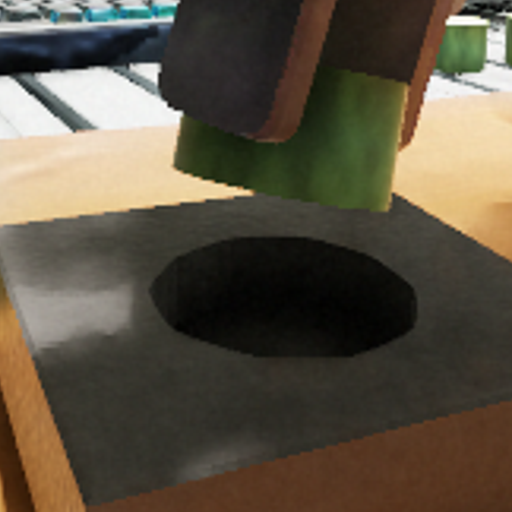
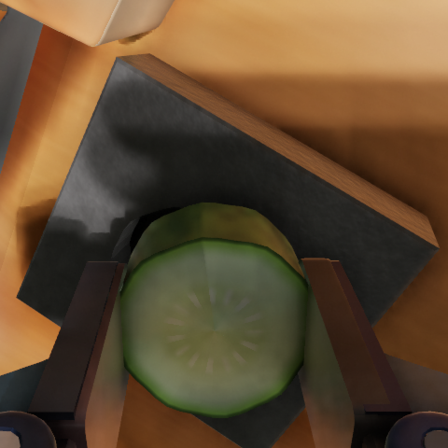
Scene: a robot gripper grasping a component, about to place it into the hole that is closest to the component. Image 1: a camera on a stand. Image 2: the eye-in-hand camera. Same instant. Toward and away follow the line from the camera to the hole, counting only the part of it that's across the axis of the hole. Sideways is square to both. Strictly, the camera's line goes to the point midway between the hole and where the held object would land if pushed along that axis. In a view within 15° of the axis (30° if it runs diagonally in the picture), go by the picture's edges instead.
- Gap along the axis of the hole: 12 mm

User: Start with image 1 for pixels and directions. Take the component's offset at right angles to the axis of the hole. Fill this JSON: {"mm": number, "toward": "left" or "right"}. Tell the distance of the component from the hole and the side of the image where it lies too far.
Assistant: {"mm": 1, "toward": "left"}
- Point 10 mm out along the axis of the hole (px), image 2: (173, 304)
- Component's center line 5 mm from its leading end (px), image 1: (285, 155)
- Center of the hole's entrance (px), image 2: (186, 283)
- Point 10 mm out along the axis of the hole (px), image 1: (286, 226)
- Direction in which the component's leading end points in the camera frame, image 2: [0.01, -0.28, 0.96]

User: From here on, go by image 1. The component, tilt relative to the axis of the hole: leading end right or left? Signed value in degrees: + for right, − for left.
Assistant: -8

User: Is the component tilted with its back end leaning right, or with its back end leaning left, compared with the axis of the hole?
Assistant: Right
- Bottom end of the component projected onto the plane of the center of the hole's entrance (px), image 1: (278, 254)
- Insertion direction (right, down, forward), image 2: [0.29, -0.30, 0.91]
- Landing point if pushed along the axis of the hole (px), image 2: (225, 258)
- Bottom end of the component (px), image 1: (280, 186)
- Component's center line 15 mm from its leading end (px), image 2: (214, 317)

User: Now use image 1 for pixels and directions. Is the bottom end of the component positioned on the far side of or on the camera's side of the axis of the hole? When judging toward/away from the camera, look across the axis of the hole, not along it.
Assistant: Far side
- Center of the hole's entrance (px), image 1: (284, 288)

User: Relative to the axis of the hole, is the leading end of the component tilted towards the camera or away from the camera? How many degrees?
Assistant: Towards, 14 deg

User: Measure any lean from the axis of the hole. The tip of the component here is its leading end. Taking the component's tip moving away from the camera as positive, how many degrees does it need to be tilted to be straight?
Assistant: 14°
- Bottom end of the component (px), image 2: (212, 281)
